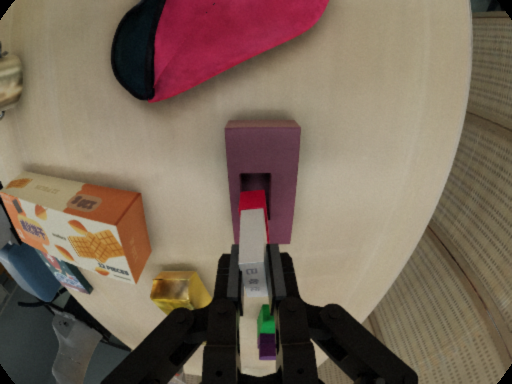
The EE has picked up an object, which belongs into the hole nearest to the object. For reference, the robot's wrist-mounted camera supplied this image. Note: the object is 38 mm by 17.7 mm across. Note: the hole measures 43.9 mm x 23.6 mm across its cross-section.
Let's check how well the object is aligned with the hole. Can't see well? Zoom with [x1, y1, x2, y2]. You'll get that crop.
[190, 110, 360, 280]
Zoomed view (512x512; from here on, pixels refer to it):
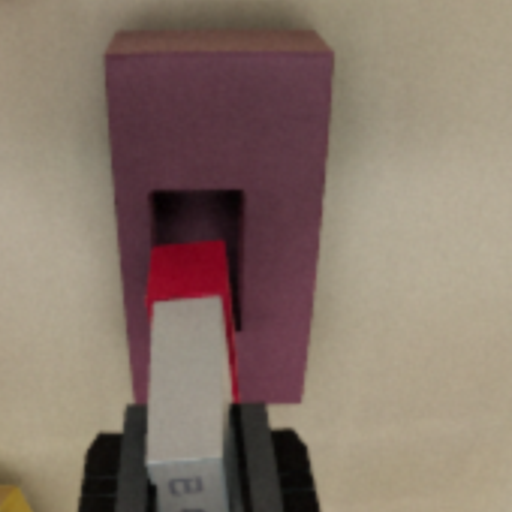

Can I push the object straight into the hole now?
No. Twist the object 6 degrees clockwise, as seen from its rear end. Shift the object 7.1 mm toward the camera. Then push it straight in.

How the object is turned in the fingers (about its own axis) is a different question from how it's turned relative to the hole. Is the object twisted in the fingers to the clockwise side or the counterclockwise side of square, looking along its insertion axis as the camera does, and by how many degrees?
the counterclockwise side, 6 degrees

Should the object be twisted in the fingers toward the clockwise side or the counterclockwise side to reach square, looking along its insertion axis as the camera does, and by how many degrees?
the clockwise side, 6 degrees

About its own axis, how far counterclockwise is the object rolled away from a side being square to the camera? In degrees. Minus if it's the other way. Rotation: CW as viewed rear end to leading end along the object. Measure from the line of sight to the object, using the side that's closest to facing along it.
7
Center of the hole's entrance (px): [197, 266]
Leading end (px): [196, 306]
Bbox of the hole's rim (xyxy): [148, 189, 245, 333]
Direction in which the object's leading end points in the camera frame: [0.00, -0.51, 0.86]
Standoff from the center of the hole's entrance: 7.9 mm
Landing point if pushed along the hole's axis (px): [196, 289]
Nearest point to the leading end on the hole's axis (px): [198, 283]
